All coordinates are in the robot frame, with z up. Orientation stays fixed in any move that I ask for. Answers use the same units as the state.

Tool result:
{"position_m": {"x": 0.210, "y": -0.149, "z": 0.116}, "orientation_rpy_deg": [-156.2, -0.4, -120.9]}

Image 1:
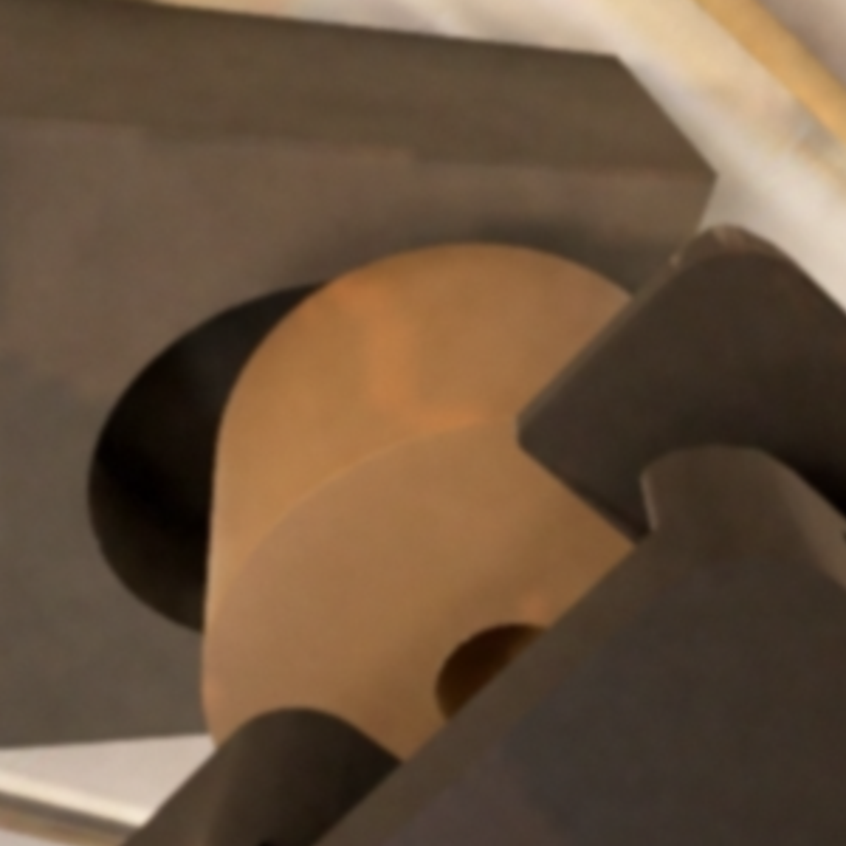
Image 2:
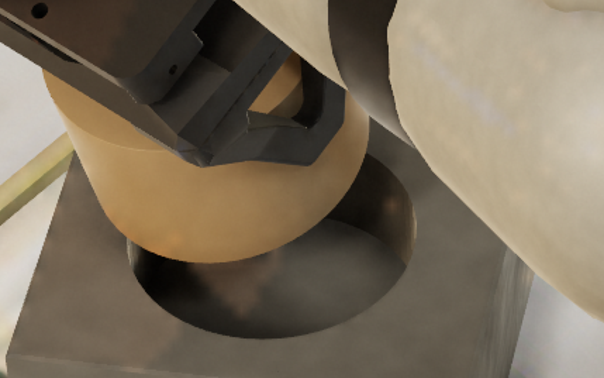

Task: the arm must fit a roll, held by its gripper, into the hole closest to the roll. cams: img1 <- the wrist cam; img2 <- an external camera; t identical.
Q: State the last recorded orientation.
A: [-156.2, -0.4, -120.9]
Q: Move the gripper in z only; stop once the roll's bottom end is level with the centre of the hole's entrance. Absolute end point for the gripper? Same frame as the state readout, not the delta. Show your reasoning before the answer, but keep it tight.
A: Now at {"x": 0.210, "y": -0.149, "z": 0.116}
Move by {"x": 0.000, "y": 0.000, "z": -0.013}
x: 0.210 + 0.000 = 0.210
y: -0.149 + 0.000 = -0.149
z: 0.116 - 0.013 = 0.103
Answer: {"x": 0.210, "y": -0.149, "z": 0.103}
